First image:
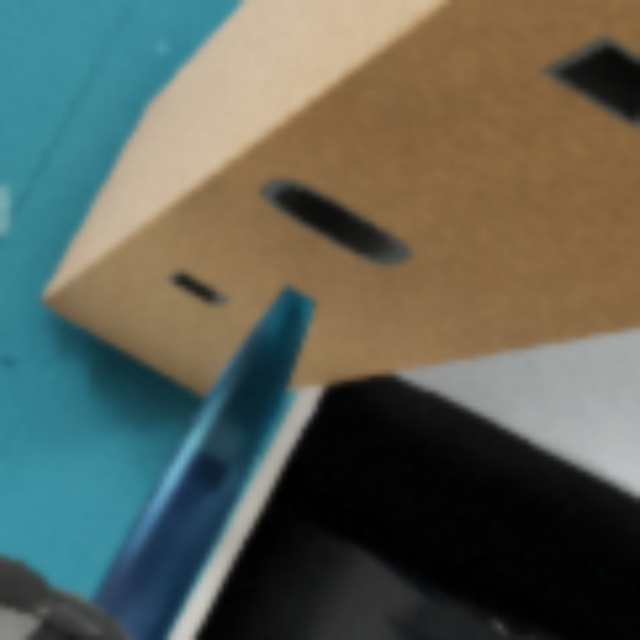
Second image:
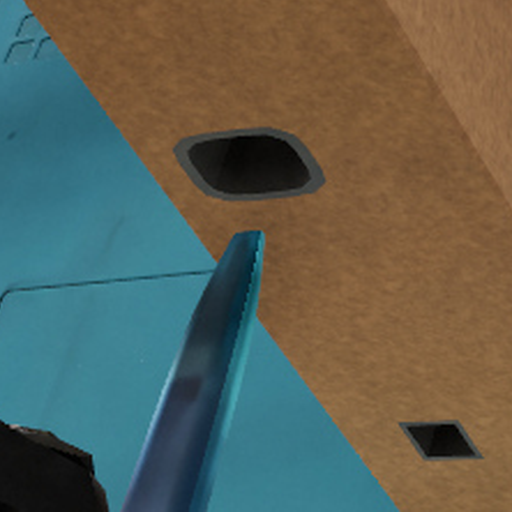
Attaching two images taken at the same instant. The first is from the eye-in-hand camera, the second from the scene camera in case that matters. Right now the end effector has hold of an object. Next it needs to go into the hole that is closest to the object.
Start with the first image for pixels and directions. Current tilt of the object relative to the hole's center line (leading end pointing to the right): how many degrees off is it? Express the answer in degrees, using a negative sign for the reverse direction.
0
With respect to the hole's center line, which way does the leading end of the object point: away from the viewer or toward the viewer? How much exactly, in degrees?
toward, 1°
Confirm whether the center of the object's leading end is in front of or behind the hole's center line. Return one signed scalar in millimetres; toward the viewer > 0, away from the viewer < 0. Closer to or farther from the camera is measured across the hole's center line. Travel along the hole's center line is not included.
-3
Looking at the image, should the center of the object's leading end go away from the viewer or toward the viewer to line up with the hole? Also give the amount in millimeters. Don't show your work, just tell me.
toward, 3 mm
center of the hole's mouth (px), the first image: [334, 222]
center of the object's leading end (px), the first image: [301, 294]
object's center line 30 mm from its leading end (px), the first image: [161, 557]
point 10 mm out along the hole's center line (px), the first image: [288, 309]
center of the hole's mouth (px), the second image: [248, 165]
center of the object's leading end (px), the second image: [249, 234]
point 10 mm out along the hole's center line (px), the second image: [222, 240]
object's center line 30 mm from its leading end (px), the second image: [171, 484]
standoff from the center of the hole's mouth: 7 mm
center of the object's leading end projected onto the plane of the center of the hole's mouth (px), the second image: [268, 180]
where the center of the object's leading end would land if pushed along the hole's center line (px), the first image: [333, 232]
